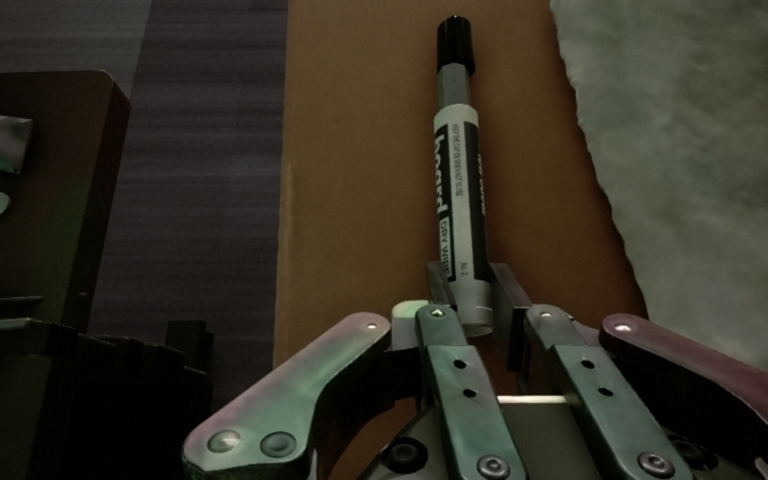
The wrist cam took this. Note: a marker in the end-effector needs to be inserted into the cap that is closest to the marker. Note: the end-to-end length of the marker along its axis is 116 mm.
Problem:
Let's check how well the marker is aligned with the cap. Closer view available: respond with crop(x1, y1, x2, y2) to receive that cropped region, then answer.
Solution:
crop(390, 10, 530, 150)
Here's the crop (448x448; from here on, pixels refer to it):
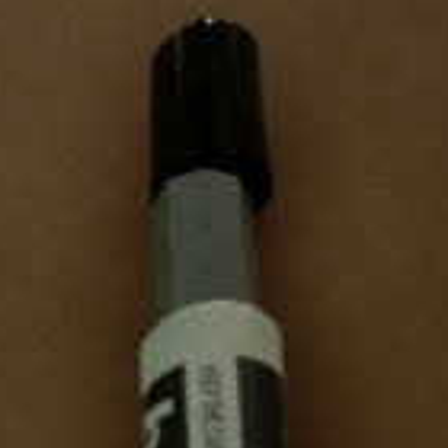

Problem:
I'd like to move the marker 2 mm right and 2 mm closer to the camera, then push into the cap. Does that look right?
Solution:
No. That move goes the wrong way. Shift the marker 2 mm right and 2 mm farther from the camera. Then push it straight in.
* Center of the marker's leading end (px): (201, 204)
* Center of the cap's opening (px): (211, 195)
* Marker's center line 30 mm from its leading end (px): (211, 379)
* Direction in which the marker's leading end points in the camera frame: [0.01, -0.91, 0.40]
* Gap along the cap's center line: 3 mm
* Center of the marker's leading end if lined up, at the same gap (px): (212, 213)
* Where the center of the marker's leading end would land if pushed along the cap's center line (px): (200, 185)
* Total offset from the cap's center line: 3 mm
